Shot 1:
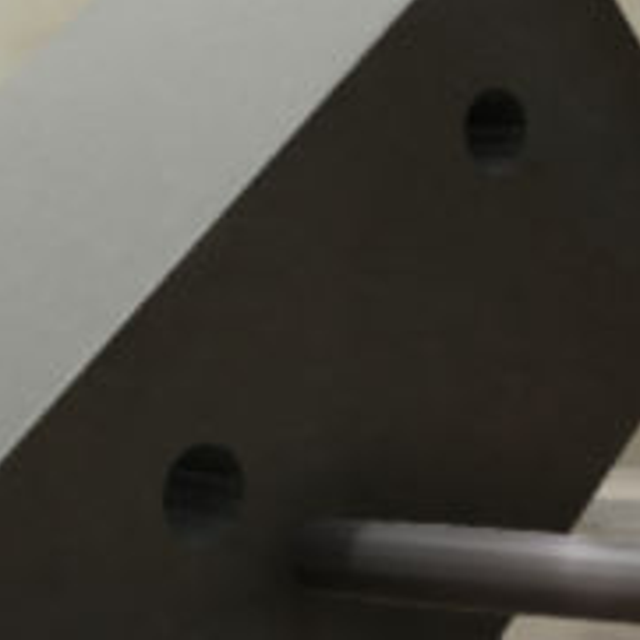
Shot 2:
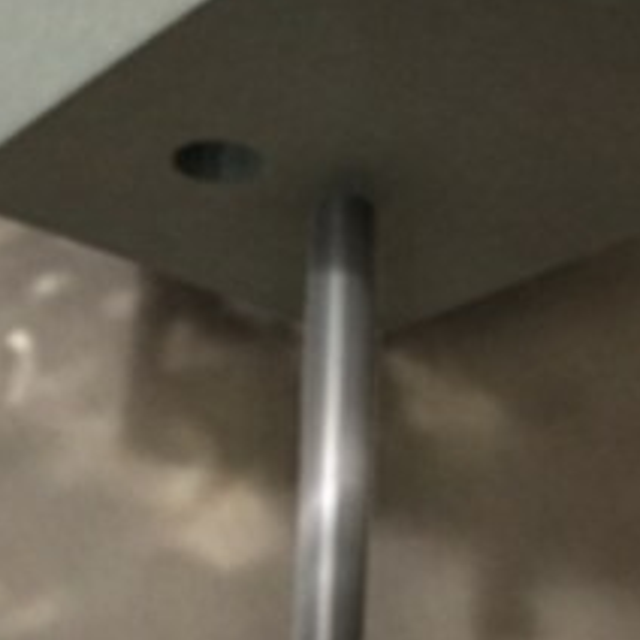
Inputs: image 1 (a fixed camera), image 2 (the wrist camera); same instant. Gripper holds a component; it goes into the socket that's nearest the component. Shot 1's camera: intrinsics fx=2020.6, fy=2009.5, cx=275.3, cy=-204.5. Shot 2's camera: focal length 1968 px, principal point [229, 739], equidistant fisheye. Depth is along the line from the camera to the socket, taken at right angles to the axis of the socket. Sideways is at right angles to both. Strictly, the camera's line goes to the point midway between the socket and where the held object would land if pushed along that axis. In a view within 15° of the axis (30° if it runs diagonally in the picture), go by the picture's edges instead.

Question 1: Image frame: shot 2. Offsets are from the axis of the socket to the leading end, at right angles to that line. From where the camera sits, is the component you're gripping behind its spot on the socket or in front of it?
Behind

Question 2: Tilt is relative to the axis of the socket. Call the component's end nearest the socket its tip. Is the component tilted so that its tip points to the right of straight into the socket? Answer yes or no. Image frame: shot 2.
no

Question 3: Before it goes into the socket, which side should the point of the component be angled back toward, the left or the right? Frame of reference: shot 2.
It should be angled back toward the right.

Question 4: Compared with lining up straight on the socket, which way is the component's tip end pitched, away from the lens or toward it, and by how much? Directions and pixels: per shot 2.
Away from the lens, 5.8°

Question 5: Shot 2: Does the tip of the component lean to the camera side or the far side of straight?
It leans to the far side, by 5.8°.

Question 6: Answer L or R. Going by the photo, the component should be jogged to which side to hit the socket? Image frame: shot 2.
L

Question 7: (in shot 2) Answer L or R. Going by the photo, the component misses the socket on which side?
R
